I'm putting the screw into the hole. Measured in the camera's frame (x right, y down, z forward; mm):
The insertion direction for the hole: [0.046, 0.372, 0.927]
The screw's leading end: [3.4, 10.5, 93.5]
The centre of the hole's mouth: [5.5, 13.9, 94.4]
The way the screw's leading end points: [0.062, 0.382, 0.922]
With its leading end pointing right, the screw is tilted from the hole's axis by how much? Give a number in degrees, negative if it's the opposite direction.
1

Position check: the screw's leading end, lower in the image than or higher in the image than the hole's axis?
higher

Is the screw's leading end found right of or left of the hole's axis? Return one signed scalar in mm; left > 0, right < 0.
2.0

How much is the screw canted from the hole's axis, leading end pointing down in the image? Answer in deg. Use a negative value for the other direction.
1
